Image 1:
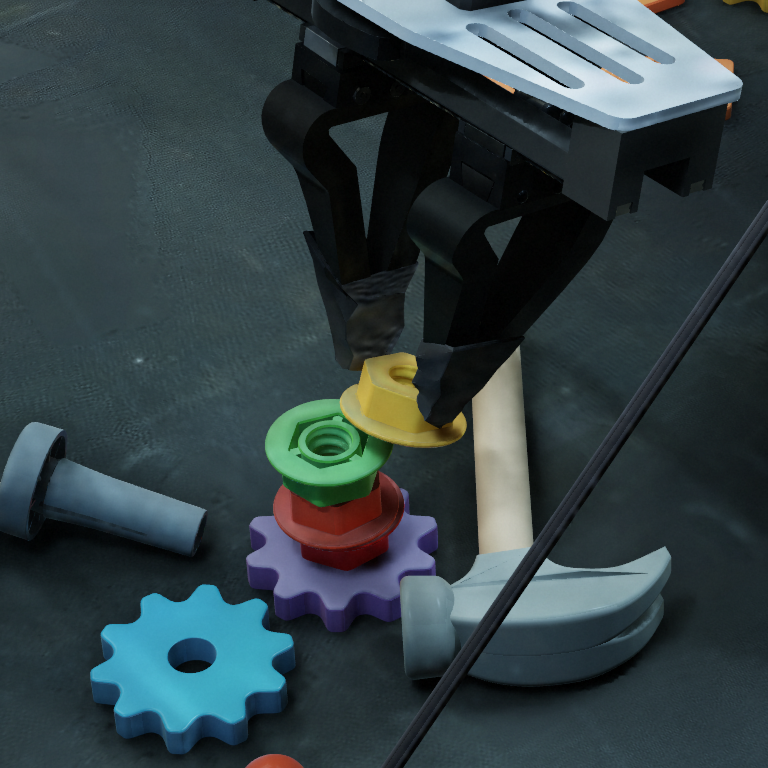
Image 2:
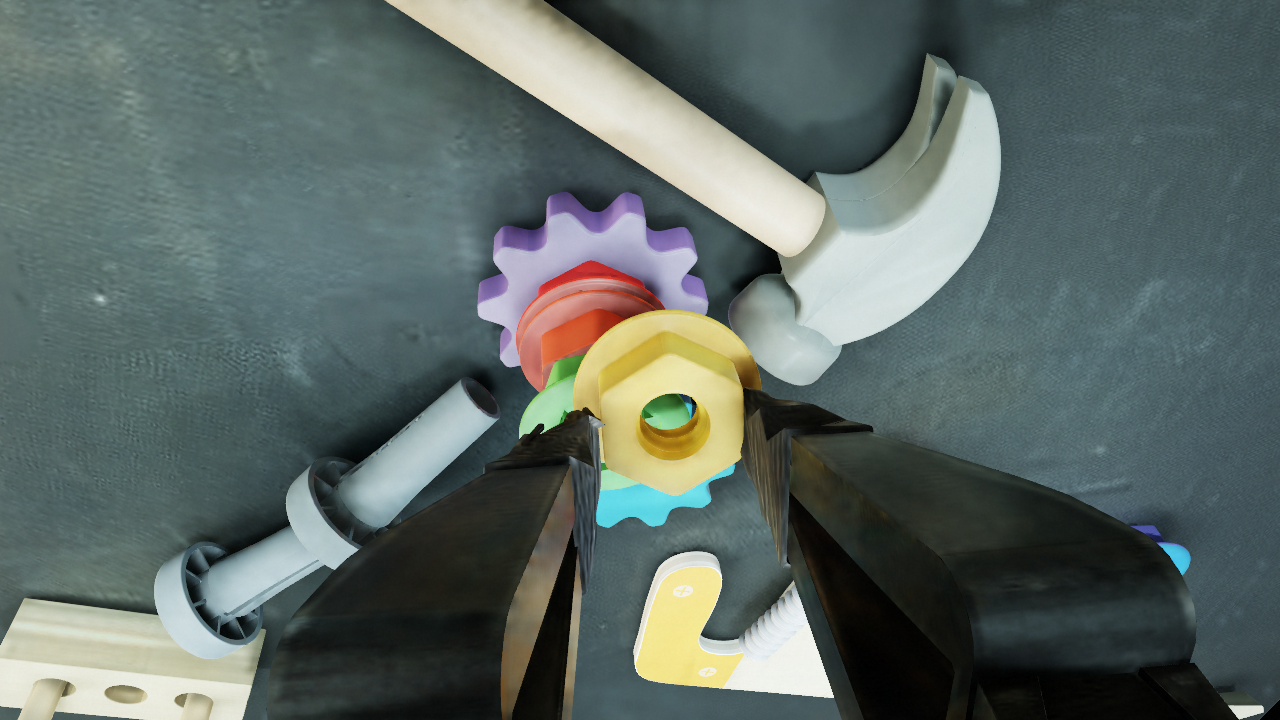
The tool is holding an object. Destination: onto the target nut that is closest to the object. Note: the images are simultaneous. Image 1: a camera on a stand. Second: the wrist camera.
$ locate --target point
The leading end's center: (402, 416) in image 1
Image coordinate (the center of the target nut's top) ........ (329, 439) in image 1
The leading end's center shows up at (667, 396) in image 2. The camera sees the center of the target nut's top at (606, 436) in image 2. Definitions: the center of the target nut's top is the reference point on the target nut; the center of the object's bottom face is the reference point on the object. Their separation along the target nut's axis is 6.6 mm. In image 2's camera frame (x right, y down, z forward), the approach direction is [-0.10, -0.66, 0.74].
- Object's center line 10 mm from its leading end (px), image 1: (410, 384)
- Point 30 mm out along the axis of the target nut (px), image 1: (323, 353)
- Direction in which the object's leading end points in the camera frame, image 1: [-0.20, 0.87, 0.44]
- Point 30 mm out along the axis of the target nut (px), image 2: (617, 561)
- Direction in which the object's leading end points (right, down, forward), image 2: [-0.05, -0.38, 0.92]
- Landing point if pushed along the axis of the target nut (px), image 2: (663, 372)
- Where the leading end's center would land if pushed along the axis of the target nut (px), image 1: (403, 435)
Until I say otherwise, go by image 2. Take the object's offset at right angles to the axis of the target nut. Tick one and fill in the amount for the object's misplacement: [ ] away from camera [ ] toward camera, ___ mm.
Toward camera, 15.4 mm
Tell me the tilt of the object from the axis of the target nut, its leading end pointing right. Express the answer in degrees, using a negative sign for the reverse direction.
+1
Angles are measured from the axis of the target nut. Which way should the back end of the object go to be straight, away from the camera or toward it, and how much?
Away from the camera, 19 degrees.
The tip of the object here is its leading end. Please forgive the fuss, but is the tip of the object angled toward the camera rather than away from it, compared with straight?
No
